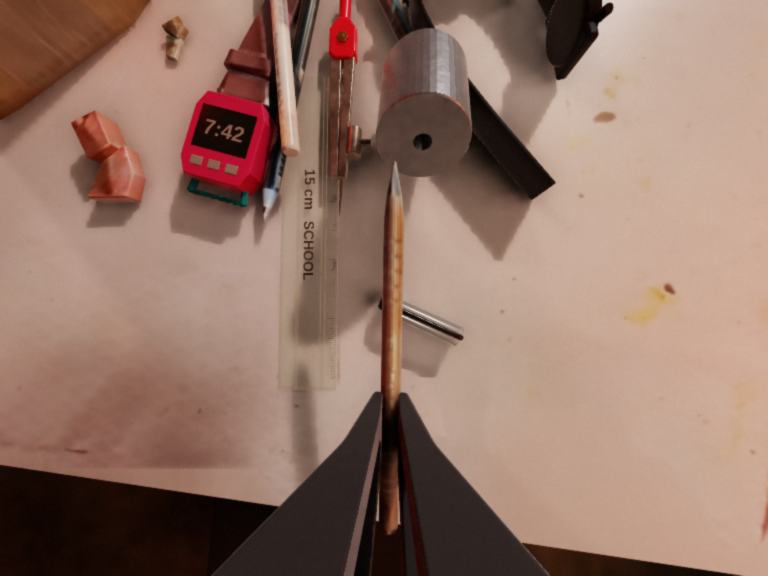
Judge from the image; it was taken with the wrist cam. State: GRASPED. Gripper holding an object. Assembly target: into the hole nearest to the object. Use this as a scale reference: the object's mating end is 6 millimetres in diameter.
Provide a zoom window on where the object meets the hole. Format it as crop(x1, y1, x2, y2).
crop(320, 80, 490, 250)
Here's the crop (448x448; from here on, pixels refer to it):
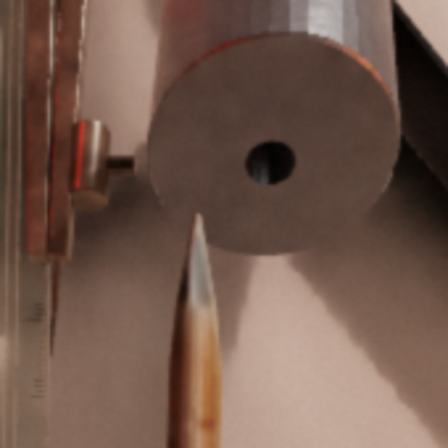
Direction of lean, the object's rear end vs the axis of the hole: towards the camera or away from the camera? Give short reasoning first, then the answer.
If it were straight, the object would be seen about 43° from end-on
It's seen about 69° from end-on
Its rear end leans 69 - 43 = 26° away from the camera, so its leading end points towards the camera
Answer: Away
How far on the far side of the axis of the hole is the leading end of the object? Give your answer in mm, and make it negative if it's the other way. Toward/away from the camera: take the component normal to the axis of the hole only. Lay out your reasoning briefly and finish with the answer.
Leading end at (197,215), hole at (270,163)
Gap along the axis ≈ 15.1 mm
Pushed straight in, it lands at (202,134)
Its miss has a component of 29.0 px towards the camera
Scale that way ≈ 6.29 px/mm
Offset = 29.0 / 6.29 = 4.6 mm
Answer: -4.6
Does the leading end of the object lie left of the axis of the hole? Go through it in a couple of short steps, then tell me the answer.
Leading end at (197,215), hole at (270,163)
Gap along the axis ≈ 15.1 mm
Pushed straight in, it lands at (202,134)
Its miss has a component of 68.8 px left
Scale that way ≈ 7.05 px/mm
Offset = 68.8 / 7.05 = 9.8 mm
Answer: Yes
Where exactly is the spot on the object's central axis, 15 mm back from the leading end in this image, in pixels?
(194,330)
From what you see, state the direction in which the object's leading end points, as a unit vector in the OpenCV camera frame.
[0.02, -1.00, -0.07]
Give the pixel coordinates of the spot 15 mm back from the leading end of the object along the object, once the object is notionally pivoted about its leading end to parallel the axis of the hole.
(190,305)
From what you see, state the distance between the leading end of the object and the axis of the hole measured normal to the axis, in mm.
10.8
